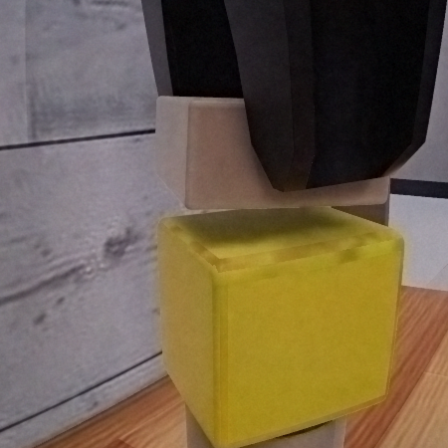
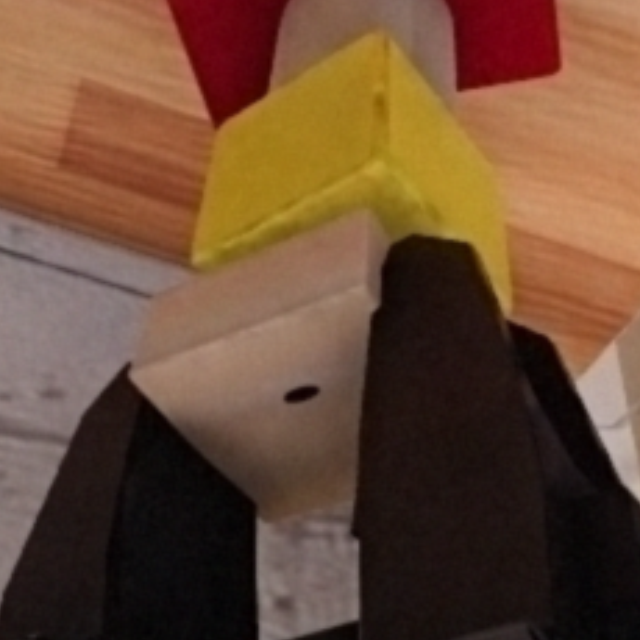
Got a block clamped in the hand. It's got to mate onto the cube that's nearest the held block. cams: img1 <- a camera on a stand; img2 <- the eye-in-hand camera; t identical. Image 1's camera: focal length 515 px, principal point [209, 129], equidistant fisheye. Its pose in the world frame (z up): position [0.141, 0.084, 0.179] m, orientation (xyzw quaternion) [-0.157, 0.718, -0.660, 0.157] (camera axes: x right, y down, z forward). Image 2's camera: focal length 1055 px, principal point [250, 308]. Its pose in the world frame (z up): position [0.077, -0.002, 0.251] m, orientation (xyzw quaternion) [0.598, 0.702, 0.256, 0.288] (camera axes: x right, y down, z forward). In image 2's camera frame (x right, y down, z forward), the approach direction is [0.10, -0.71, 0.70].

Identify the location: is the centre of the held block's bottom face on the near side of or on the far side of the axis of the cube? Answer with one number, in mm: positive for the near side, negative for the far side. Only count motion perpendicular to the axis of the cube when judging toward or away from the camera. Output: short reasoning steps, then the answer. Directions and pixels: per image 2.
Image 2: leading end at [318, 335], cube at [350, 293]
Image 1: leading end at [259, 189], cube at [274, 222]
Let g be the gap along the axis, d the offset away from image 2's camera, and s the offset to the right in image 2
s ≈ -3.5 mm
In image 2 it looks 5.3 mm out along the axis: 0.7 g + 0.72 d + 0.01 s = 5.3
In image 1 it looks -2.4 mm across the axis (right is positive): -0.98 d - 0.19 s = -2.4
Solving: g = 4.4 mm, d = 3.1 mm
Answer: -3.1
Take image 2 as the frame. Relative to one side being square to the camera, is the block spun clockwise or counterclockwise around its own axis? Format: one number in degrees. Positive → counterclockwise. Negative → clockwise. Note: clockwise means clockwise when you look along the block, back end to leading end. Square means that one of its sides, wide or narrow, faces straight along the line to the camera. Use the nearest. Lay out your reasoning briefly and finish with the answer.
Across its leading end, its midline runs from [217, 371] to [429, 295]
Square to the camera, that would run from [197, 320] to [440, 350]
So it's rolled about 35° counterclockwise
Answer: 35
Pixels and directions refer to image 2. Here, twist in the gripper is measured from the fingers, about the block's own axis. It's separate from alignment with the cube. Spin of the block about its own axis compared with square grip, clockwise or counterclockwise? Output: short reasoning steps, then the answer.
Across its leading end, its midline runs from [217, 371] to [429, 295]
Square in the fingers, that would run from [224, 378] to [423, 287]
So it's rolled about 6° clockwise
Answer: Clockwise
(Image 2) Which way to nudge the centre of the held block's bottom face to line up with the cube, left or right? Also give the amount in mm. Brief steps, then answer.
Leading end at [318, 335], cube at [350, 293]
Gap along the axis ≈ 4.4 mm
Pushed straight on, it lands at [320, 309]
Its miss has a component of 29.0 px left
Scale that way ≈ 8.19 px/mm
Offset = 29.0 / 8.19 = 3.5 mm
Answer: Right, 3.5 mm
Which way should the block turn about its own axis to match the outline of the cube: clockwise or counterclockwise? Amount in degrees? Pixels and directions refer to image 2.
Counterclockwise, 6°
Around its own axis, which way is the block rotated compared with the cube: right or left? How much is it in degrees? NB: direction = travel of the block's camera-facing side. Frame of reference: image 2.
Right, 6°
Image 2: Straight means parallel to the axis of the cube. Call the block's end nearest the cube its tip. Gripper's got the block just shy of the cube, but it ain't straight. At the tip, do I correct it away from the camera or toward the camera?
Toward
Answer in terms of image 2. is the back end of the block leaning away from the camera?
no
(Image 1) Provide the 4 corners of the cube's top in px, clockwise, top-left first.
[157, 212], [310, 196], [408, 231], [215, 264]
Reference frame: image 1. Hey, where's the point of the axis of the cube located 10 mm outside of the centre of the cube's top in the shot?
[274, 157]
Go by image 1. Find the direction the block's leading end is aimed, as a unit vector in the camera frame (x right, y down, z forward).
[-0.04, 1.00, 0.06]
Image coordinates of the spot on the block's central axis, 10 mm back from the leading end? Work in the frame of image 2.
[310, 395]
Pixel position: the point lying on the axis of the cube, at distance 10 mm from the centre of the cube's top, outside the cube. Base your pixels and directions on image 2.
[347, 353]
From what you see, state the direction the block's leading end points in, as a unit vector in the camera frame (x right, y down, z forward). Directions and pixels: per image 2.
[0.13, -0.67, 0.73]
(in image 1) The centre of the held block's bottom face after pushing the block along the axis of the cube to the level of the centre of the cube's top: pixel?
[259, 216]
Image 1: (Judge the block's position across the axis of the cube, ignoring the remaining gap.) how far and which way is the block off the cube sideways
2.4 mm left
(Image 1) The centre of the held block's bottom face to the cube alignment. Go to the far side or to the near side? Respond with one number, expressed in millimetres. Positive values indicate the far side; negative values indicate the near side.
-4.1
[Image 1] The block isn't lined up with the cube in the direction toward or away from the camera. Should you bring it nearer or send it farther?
Nearer
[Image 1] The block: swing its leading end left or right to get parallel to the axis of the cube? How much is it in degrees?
Right, 3°
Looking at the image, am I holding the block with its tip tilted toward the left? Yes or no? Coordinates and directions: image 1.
Yes
